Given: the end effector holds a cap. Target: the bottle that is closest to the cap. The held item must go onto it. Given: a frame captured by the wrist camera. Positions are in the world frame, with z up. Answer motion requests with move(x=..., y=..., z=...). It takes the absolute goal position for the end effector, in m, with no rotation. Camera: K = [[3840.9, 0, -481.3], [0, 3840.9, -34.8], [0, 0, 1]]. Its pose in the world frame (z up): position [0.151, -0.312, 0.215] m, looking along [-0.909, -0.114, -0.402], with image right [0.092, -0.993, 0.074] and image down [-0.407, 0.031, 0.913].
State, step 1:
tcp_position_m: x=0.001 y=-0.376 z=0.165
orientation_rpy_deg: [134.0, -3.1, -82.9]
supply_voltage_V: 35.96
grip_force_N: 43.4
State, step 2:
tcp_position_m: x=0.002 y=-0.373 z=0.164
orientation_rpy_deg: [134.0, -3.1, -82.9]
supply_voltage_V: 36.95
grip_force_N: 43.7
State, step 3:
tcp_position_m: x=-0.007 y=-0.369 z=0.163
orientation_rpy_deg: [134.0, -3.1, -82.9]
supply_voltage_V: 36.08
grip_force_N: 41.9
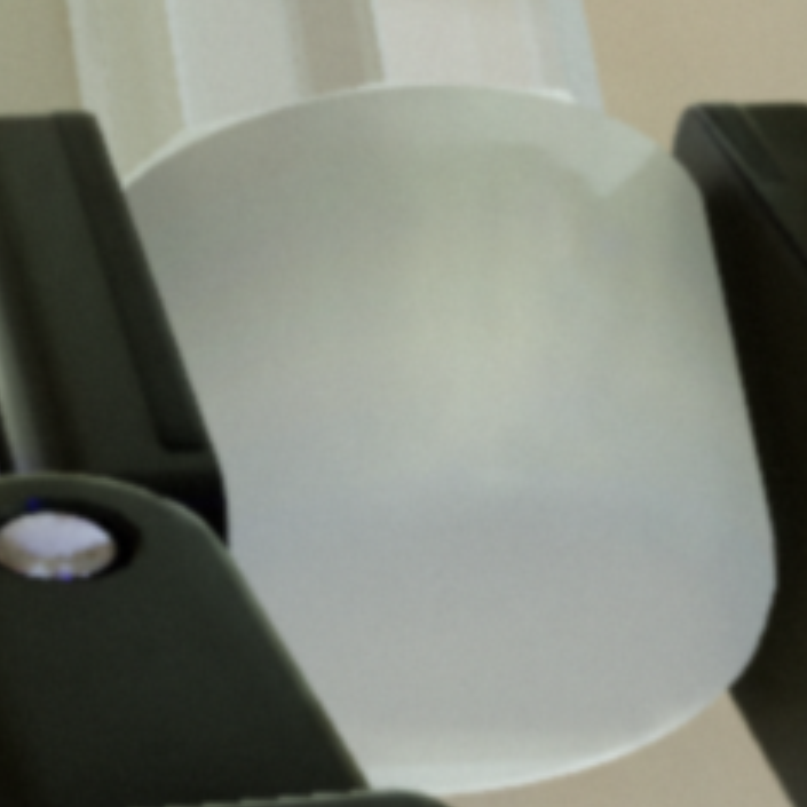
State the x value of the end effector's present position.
-0.007
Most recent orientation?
[134.0, -3.1, -82.9]
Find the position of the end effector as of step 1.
x=0.001 y=-0.376 z=0.165
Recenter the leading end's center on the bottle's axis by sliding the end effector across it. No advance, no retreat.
move(x=-0.007, y=-0.368, z=0.163)
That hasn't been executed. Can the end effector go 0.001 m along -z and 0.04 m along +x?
move(x=0.033, y=-0.369, z=0.162)
